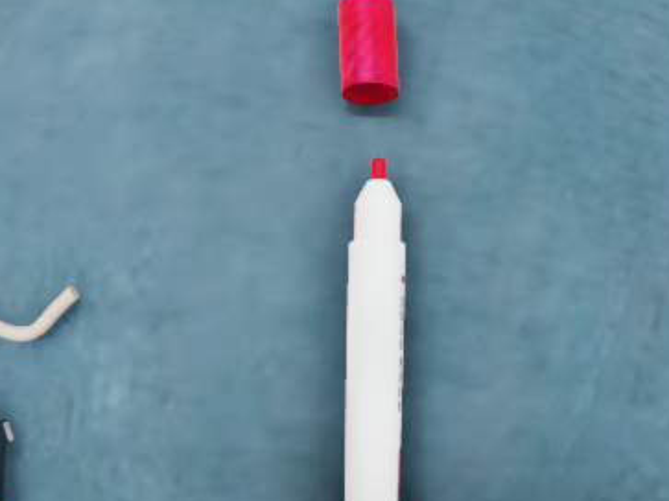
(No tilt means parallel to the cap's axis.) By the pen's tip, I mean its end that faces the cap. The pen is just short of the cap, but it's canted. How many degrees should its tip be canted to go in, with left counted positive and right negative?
+3°

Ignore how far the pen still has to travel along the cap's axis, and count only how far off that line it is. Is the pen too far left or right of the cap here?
right

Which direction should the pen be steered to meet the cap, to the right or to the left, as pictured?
It should be steered to the left.

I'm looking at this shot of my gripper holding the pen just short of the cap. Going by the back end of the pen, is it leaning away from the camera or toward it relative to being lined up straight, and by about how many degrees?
Toward the camera, 2°

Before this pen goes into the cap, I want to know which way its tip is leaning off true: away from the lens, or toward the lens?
Away from the lens

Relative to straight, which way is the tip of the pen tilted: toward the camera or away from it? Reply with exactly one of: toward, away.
away
